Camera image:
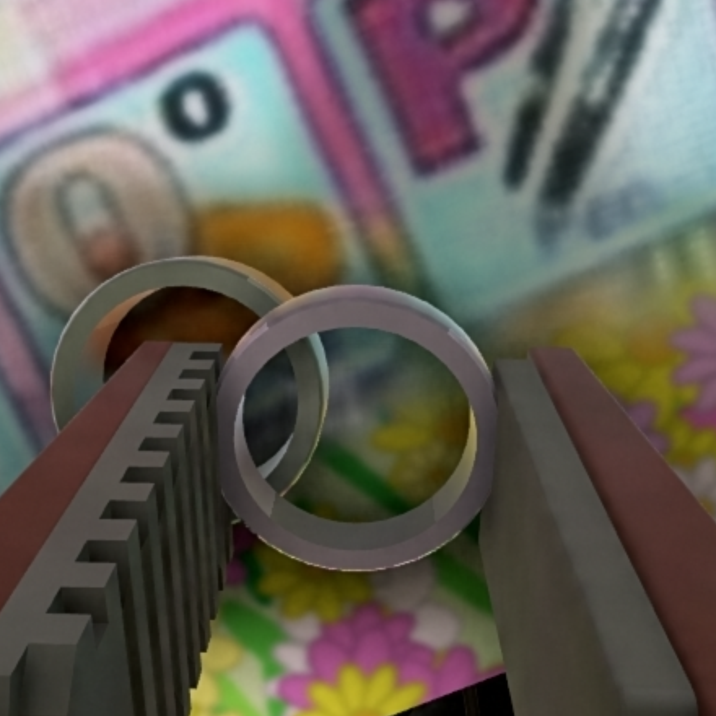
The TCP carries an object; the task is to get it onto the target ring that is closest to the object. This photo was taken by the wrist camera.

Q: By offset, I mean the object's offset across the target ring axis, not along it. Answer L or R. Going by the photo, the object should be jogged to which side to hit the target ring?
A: L
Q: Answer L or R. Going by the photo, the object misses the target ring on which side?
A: R
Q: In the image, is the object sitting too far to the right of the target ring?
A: Yes
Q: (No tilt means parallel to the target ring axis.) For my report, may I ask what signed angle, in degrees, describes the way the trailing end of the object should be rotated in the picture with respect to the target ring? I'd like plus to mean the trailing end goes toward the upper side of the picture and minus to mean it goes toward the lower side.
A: +9°
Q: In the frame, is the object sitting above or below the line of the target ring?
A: Below
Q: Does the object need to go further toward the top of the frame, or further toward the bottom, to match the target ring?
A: Further toward the top
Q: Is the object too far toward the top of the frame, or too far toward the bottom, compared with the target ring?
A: Too far toward the bottom
